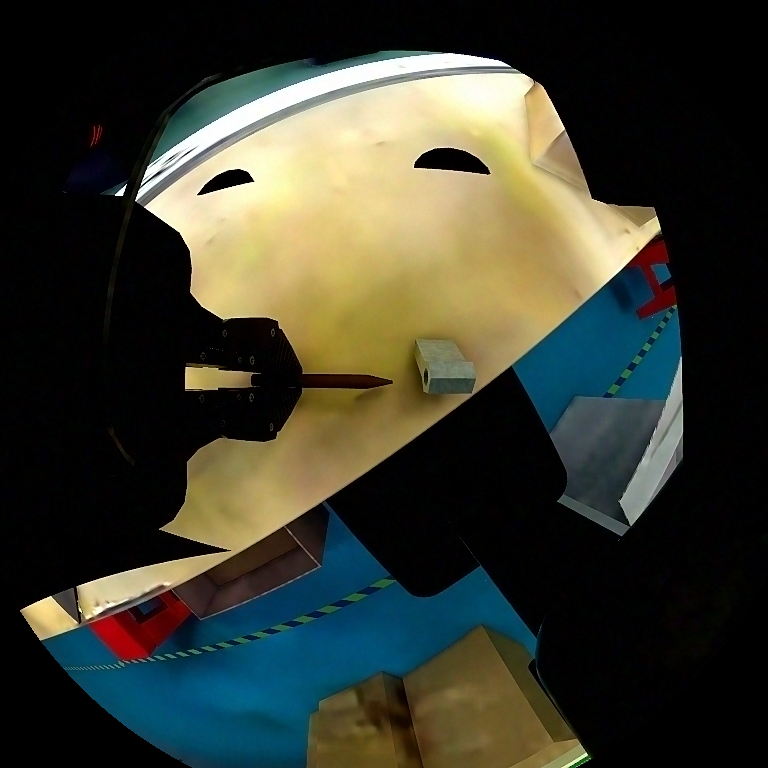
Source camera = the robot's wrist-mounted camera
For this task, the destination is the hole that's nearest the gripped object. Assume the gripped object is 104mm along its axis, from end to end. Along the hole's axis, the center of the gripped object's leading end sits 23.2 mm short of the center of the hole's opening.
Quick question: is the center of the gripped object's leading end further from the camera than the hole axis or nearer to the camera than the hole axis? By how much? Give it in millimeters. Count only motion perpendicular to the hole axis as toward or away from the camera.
Can't tell exactly from this view: probably between 8.0 mm nearer and 4.0 mm further. I'd look again from closer, or from another side.
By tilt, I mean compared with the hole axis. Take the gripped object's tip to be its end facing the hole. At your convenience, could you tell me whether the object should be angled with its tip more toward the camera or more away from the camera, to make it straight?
Away
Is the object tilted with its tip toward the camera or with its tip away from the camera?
It's tilted 10° with its tip toward the camera.
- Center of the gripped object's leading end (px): (392,382)
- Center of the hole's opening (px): (425,376)
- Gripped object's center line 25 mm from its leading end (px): (355,381)
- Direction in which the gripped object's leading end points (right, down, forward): [1.00, 0.02, -0.06]
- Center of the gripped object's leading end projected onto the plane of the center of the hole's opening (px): (426,382)
